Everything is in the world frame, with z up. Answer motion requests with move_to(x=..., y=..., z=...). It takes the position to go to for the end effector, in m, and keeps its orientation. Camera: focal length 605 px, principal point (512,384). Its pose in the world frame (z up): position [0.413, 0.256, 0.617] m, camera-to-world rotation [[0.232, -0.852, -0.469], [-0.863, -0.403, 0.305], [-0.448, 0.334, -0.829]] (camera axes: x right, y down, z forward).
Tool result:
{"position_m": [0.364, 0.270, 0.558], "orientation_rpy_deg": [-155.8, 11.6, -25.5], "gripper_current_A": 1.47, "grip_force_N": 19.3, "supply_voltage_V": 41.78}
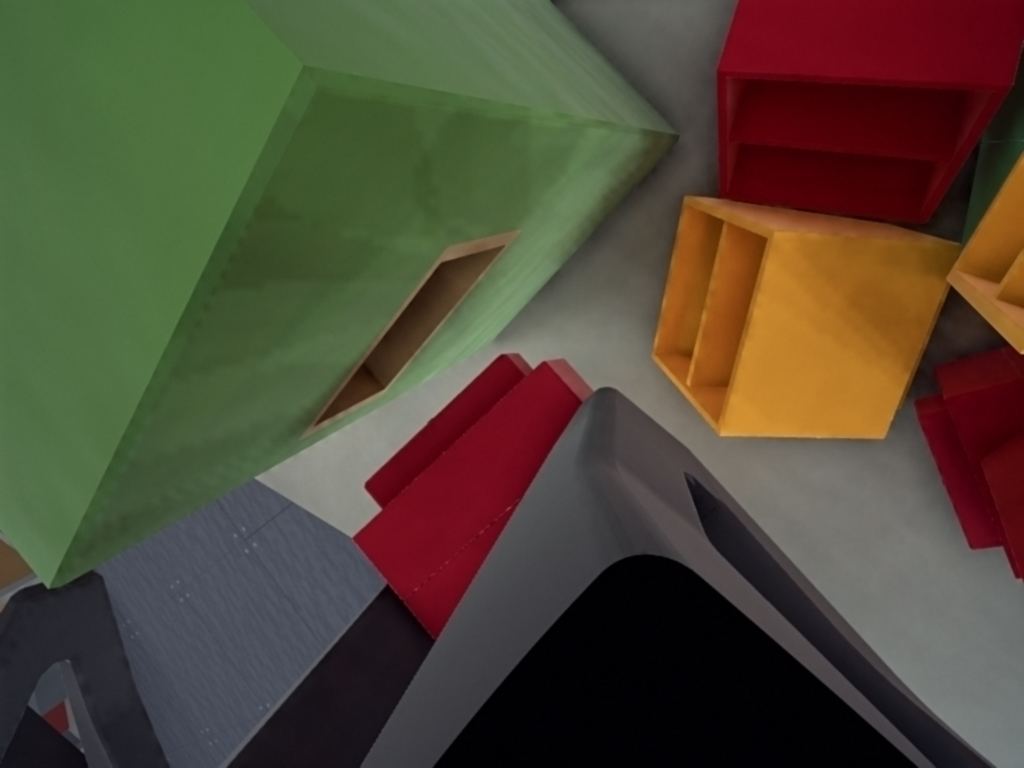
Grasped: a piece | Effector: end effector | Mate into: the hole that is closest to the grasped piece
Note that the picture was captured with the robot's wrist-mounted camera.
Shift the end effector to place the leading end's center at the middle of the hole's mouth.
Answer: move_to(x=0.369, y=0.280, z=0.553)
